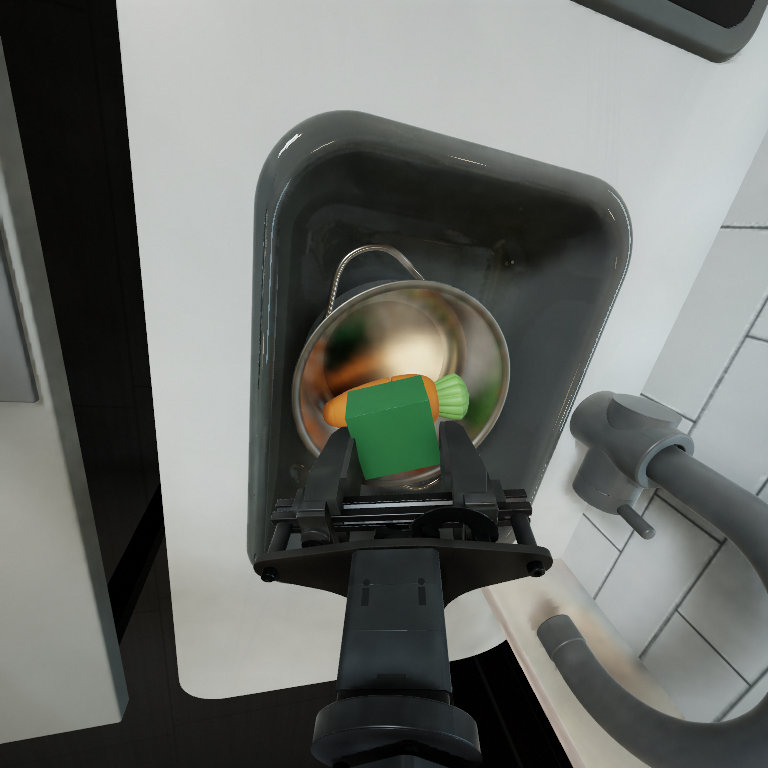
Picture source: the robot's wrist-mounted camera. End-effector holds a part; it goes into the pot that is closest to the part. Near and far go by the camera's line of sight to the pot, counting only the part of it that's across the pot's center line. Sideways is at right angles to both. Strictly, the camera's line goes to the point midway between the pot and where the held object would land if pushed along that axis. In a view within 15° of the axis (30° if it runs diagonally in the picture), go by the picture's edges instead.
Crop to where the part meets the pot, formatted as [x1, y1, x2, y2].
[230, 220, 650, 640]
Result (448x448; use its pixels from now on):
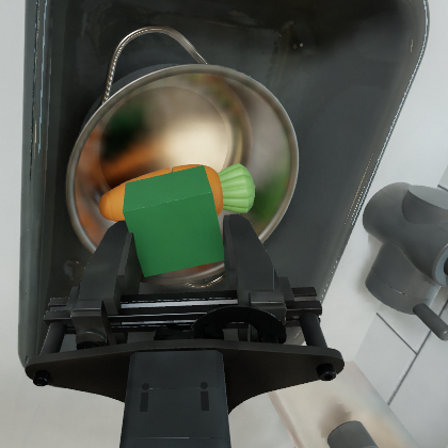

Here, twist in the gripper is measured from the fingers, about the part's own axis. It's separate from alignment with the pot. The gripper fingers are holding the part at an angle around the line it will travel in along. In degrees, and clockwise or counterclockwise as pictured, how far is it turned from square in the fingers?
7 degrees, counterclockwise

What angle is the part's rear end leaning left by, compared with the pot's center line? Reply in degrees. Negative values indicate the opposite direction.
11

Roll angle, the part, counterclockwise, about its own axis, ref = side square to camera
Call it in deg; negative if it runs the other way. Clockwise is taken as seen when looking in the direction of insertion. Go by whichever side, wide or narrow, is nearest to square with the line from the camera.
7

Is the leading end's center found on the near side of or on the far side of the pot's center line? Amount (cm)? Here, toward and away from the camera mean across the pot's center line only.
0.09 cm to the far side
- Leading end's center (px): (172, 205)
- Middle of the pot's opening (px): (189, 188)
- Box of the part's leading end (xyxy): [125, 164, 216, 242]
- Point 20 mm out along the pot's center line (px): (202, 207)
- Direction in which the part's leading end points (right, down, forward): [-0.05, -0.45, 0.89]
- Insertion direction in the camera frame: [-0.23, -0.40, 0.89]
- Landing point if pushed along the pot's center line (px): (170, 201)
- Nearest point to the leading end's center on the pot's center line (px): (192, 192)
